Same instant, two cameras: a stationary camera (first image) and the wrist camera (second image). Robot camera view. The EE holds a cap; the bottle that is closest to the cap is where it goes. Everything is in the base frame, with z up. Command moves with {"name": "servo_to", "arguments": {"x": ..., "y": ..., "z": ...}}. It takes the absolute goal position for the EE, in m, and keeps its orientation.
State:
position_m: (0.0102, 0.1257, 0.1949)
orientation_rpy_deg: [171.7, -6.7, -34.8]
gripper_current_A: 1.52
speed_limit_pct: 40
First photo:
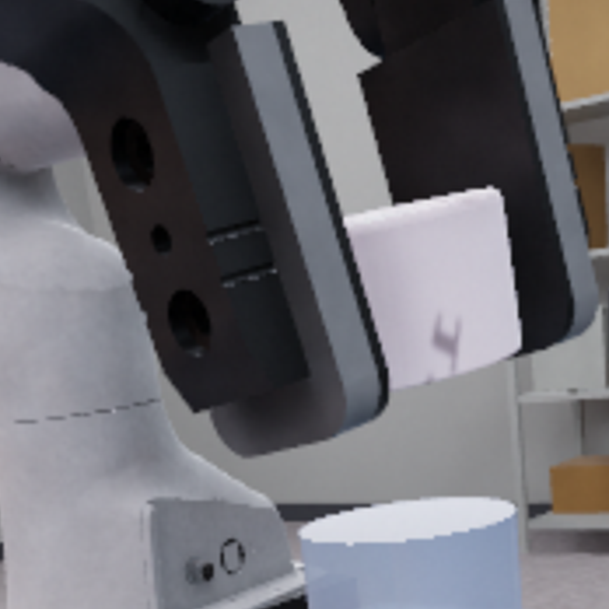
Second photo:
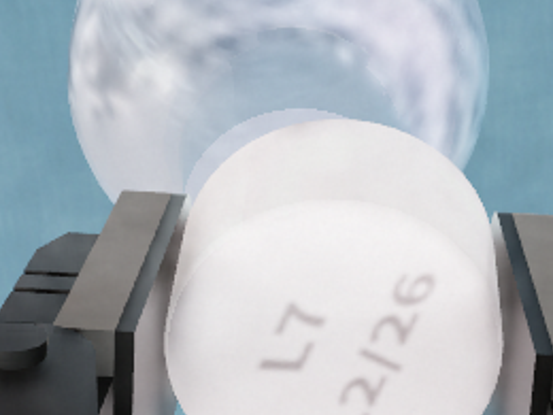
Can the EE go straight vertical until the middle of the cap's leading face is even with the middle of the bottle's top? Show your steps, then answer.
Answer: Now at (0.0102, 0.1257, 0.1949)
Move by (0.0000, 0.0000, -0.0170)
x: 0.0102 + 0.0000 = 0.0102
y: 0.1257 + 0.0000 = 0.1257
z: 0.1949 - 0.0170 = 0.1779
=> {"name": "servo_to", "arguments": {"x": 0.0102, "y": 0.1257, "z": 0.1779}}
